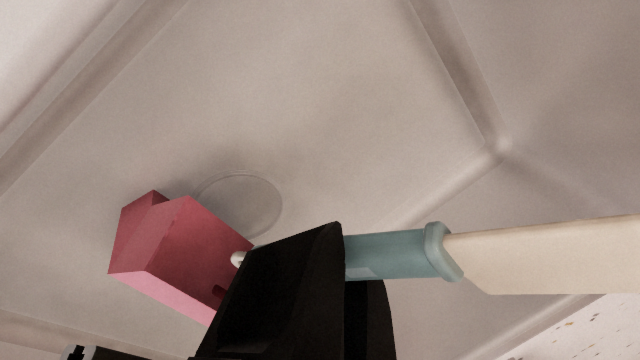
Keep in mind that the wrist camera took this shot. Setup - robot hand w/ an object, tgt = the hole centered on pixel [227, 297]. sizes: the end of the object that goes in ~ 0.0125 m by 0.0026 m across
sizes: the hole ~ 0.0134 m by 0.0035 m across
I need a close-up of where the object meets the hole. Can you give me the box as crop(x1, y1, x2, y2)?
crop(160, 200, 300, 340)
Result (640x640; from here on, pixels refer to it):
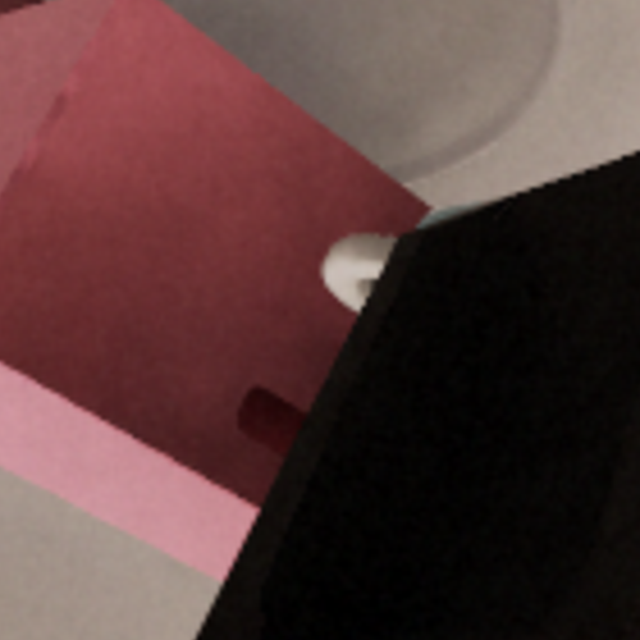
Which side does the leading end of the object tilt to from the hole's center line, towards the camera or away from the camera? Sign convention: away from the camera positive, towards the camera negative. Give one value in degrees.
1
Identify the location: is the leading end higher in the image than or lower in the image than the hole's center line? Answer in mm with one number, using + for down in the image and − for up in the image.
-10.4
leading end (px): (352, 293)
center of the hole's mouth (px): (308, 443)
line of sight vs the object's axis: 39°
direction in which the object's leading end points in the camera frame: [-0.78, 0.18, 0.60]
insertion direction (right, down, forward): [-0.78, 0.19, 0.59]
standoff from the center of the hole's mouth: 4.2 mm
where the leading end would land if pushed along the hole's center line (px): (316, 296)
